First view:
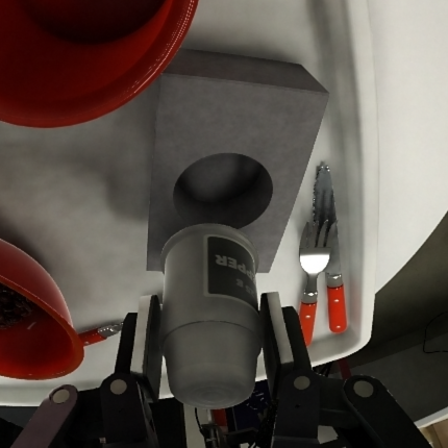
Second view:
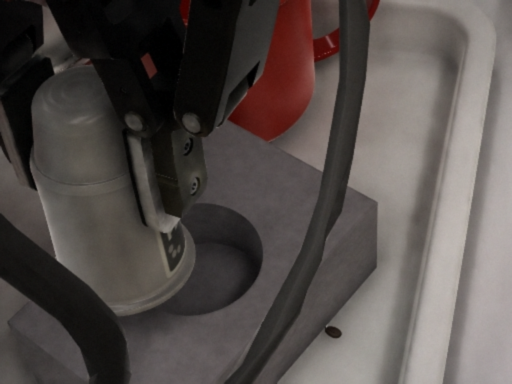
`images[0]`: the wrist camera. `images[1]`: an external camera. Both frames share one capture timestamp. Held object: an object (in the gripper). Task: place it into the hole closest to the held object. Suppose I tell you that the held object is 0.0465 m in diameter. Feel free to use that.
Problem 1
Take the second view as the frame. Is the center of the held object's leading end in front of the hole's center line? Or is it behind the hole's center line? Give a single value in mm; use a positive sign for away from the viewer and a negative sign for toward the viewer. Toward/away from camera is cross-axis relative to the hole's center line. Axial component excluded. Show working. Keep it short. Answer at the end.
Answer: The second view: leading end at [125, 263], hole at [194, 257]
The first view: leading end at [209, 261], hole at [223, 195]
Let g be the gap along the axis, d the offset away from the second view's camera, and s the offset to the right in the second view
s ≈ -22.9 mm
In the second view it looks 2.7 mm out along the axis: 0.59 g + 0.8 d + 0.04 s = 2.7
In the first view it looks 29.3 mm out along the axis: 0.63 g - 0.63 d - 0.45 s = 29.3
Solving: g = 20.0 mm, d = -10.2 mm
Answer: -10.2
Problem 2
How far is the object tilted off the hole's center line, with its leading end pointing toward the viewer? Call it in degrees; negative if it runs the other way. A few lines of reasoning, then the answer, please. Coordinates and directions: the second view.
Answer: If it were straight, the object would be seen about 37° from end-on
It's seen about 45° from end-on
Its tail end leans 45 - 37 = 8° away from the viewer, so its leading end points toward the viewer
Answer: +8
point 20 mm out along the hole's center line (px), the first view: [229, 224]
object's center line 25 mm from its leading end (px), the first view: [210, 300]
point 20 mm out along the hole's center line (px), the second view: [186, 222]
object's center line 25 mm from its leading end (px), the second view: [111, 208]
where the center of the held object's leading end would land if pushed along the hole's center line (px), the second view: [135, 297]
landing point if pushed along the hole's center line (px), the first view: [205, 232]
